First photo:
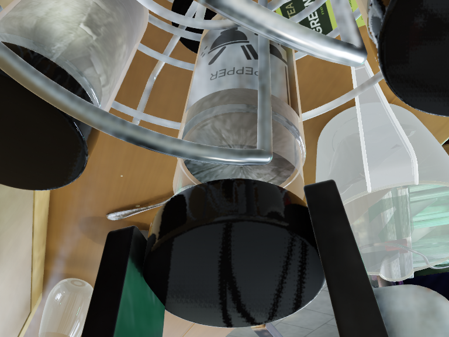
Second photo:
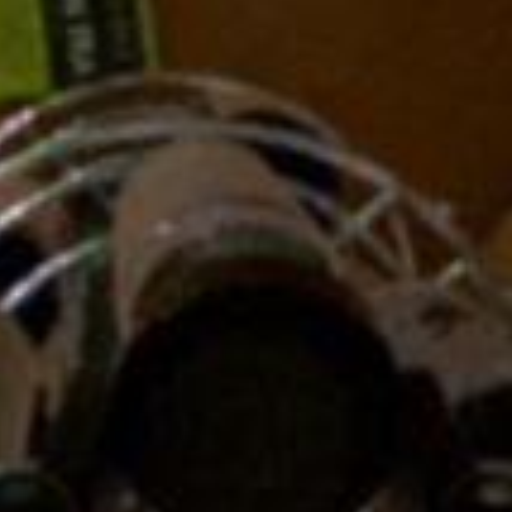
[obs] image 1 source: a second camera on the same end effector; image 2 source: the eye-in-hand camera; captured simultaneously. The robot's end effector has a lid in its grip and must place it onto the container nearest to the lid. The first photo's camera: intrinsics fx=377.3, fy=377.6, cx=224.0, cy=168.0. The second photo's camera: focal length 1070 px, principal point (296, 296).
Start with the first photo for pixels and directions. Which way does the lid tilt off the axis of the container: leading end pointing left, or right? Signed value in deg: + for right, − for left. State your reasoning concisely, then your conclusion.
Leading end at (233, 241)
10 mm back along its center line: (235, 273)
If it were straight, that would be at (231, 275)
The difference has a component of 3.4 px right
At about 4.06 px/mm, that's 3.4 / 4.06 = 0.8 mm
Its back end leans asin(0.8 / 10) = 5° that way, so its leading end points left
=> -5
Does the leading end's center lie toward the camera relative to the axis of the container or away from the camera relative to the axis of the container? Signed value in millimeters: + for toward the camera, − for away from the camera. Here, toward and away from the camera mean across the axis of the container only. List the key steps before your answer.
The first photo: leading end at (233, 241), container at (239, 159)
The second photo: leading end at (257, 386), container at (235, 310)
Let g be the gap along the axis, d the offset away from the first photo's camera, and s the offset to the right in the first photo
s ≈ -0.5 mm
In the first photo it looks 21.8 mm out along the axis: 0.7 g + 0.71 d = 21.8
In the second photo it looks 12.4 mm out along the axis: 0.32 g - 0.75 d - 0.57 s = 12.4
Solving: g = 33.2 mm, d = -2.0 mm
=> 2.0
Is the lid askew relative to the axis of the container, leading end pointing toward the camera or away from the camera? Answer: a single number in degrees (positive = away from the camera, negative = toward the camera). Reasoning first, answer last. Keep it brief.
Leading end at (233, 241)
10 mm back along its center line: (235, 273)
If it were straight, that would be at (231, 275)
The difference has a component of 2.5 px toward the camera
At about 1.99 px/mm, that's 2.5 / 1.99 = 1.3 mm
Its back end leans asin(1.3 / 10) = 7° that way, so its leading end points away from the camera
=> 7
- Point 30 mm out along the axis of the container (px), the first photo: (235, 236)
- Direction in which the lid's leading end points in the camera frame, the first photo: [-0.02, -0.63, 0.78]
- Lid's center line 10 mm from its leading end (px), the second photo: (257, 417)
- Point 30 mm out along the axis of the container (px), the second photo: (255, 367)
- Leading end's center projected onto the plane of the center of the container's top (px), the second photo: (234, 320)
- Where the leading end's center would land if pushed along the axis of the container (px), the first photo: (238, 155)
